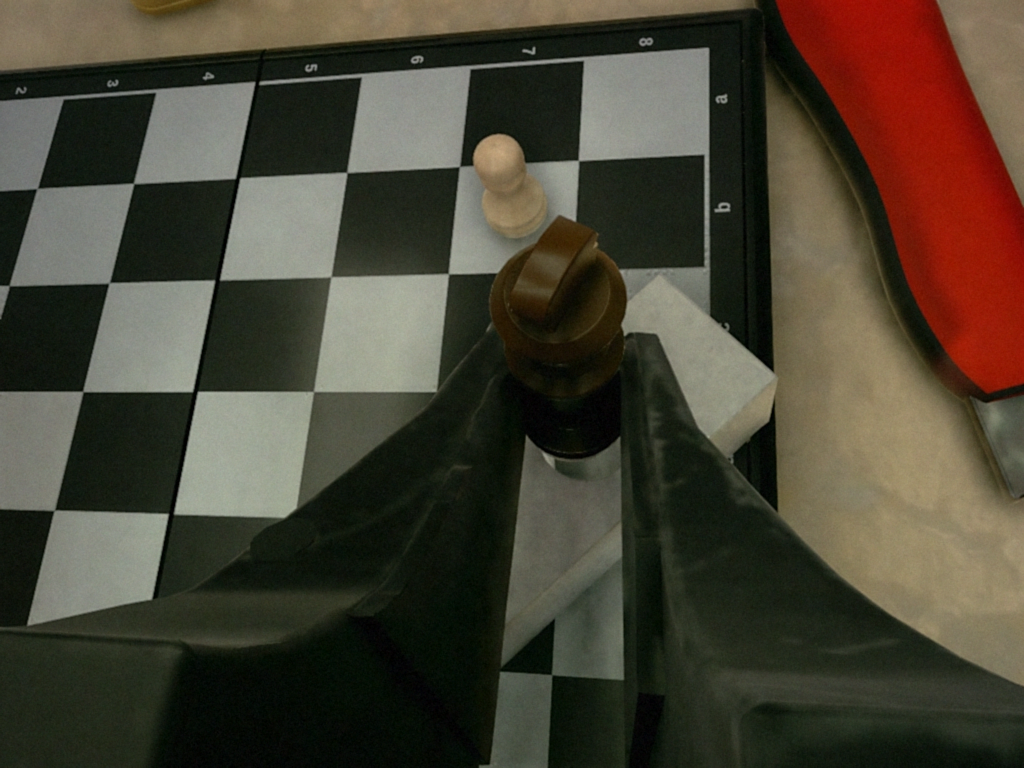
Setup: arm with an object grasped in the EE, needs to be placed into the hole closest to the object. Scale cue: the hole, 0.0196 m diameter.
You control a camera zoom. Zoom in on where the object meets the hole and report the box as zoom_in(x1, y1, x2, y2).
zoom_in(380, 180, 780, 580)
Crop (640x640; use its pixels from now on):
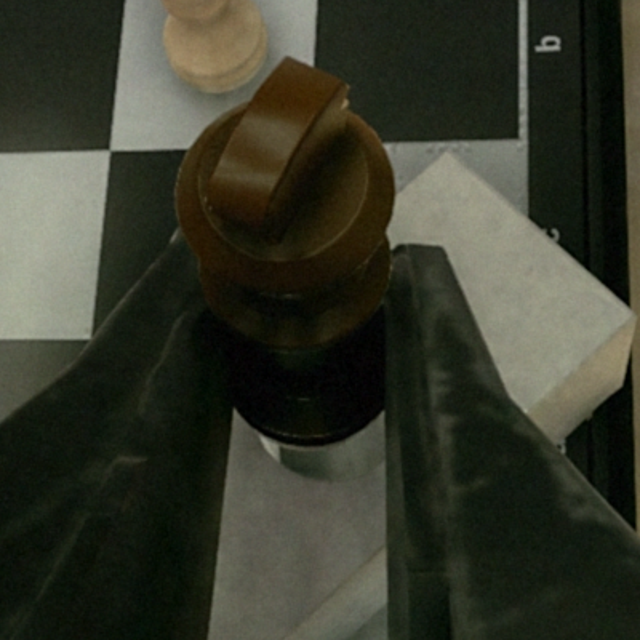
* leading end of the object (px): (310, 373)
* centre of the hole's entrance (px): (331, 402)
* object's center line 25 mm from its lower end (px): (297, 283)
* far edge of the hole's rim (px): (303, 333)
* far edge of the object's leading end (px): (281, 301)
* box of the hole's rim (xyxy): [253, 328, 411, 479]
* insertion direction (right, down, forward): [0.19, 0.34, 0.92]
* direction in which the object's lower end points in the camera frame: [0.11, 0.35, 0.93]
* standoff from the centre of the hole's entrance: 26.9 mm
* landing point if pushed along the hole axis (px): (339, 442)
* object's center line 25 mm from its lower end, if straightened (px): (274, 285)
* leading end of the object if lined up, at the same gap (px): (302, 328)
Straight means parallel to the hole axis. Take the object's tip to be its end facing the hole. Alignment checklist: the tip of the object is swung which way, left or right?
left
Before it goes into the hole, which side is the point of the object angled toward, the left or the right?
It's angled toward the left.
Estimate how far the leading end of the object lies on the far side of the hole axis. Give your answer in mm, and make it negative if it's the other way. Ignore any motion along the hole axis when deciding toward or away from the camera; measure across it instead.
-5.1
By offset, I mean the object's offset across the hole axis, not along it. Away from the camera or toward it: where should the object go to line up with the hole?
Away from it
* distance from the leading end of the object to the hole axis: 5.2 mm
